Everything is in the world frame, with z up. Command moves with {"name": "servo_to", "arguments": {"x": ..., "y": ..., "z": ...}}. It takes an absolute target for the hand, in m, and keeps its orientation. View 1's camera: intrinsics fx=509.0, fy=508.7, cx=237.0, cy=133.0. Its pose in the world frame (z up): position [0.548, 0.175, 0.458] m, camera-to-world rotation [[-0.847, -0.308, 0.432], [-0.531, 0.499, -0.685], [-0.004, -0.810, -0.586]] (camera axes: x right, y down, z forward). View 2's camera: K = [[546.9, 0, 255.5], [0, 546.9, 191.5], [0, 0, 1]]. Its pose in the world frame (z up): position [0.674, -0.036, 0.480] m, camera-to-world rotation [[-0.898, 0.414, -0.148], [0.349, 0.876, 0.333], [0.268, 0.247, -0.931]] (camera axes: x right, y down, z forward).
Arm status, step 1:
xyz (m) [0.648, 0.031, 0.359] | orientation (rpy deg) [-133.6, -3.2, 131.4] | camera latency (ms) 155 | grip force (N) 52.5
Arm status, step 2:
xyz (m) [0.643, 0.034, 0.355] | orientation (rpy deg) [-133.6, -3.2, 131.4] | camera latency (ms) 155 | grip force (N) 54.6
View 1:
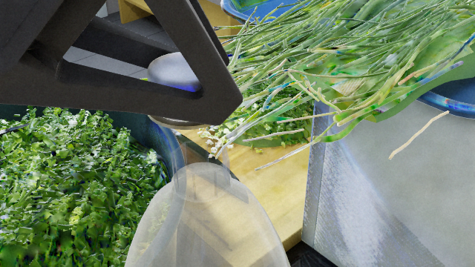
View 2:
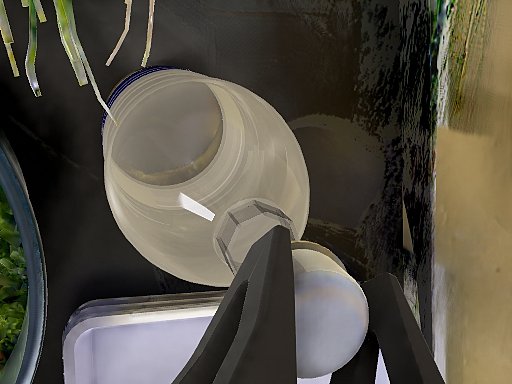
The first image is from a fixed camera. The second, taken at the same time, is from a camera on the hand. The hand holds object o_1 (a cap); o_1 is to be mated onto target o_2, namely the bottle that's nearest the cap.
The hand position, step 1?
[0.648, 0.031, 0.359]
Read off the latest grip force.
54.6 N
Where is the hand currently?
[0.643, 0.034, 0.355]
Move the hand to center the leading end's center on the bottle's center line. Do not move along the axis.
{"name": "servo_to", "arguments": {"x": 0.642, "y": 0.030, "z": 0.355}}
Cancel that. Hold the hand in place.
{"name": "servo_to", "arguments": {"x": 0.643, "y": 0.034, "z": 0.355}}
